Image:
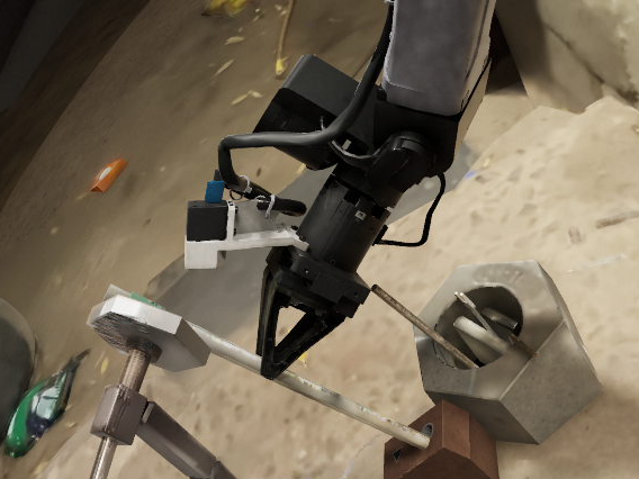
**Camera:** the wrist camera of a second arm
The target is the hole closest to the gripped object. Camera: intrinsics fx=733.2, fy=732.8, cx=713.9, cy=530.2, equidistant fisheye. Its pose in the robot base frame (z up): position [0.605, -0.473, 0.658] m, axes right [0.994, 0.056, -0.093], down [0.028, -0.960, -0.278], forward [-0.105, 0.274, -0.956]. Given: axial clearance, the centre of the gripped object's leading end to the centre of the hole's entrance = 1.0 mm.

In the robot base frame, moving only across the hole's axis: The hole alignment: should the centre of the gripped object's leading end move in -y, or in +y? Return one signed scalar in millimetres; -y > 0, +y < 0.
-10.3
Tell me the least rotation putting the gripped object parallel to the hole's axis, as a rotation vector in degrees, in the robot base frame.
[1, 0, 0]
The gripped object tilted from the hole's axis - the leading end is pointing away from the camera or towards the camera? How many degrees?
0°
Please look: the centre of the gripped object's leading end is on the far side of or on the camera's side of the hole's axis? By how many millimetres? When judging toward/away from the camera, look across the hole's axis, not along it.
5.8 mm to the camera's side
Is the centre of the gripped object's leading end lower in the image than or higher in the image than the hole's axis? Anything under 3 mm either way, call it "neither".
lower
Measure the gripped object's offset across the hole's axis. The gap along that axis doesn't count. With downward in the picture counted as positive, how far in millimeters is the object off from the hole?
+8.7 mm
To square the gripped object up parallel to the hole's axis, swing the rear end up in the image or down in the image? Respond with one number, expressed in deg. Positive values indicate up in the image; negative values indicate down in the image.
-1
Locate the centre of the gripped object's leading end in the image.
[424, 442]
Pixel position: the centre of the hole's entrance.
[426, 433]
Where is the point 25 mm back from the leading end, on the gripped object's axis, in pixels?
[403, 432]
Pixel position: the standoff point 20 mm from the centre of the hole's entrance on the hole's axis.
[409, 425]
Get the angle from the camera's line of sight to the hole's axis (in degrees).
59
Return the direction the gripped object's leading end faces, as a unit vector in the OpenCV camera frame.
[0.51, 0.28, 0.82]
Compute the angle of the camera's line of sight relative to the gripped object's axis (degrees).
59
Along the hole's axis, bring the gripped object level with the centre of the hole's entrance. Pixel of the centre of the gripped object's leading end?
[425, 443]
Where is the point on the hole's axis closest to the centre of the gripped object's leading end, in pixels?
[425, 432]
